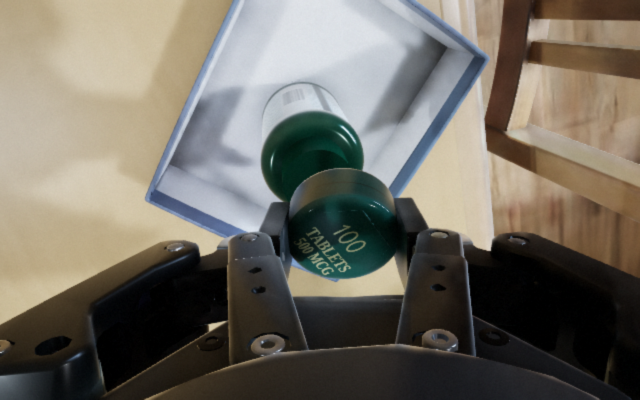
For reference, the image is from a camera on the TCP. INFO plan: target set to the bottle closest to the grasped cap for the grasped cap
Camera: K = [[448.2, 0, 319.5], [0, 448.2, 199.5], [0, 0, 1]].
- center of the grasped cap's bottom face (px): (341, 210)
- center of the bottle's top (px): (318, 183)
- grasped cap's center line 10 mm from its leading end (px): (342, 228)
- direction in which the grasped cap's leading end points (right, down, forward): [0.01, -0.62, 0.78]
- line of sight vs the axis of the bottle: 24 degrees
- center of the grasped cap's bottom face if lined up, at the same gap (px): (326, 213)
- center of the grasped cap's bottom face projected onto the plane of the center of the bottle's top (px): (331, 180)
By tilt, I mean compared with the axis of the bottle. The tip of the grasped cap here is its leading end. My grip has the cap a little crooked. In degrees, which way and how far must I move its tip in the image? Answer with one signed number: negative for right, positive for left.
9°
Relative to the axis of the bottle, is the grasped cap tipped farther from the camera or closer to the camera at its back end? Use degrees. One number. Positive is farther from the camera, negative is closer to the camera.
11
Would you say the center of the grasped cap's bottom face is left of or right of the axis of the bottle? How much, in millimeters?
5.9 mm right
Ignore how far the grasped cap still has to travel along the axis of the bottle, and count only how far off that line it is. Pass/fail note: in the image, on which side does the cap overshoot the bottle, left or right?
Right
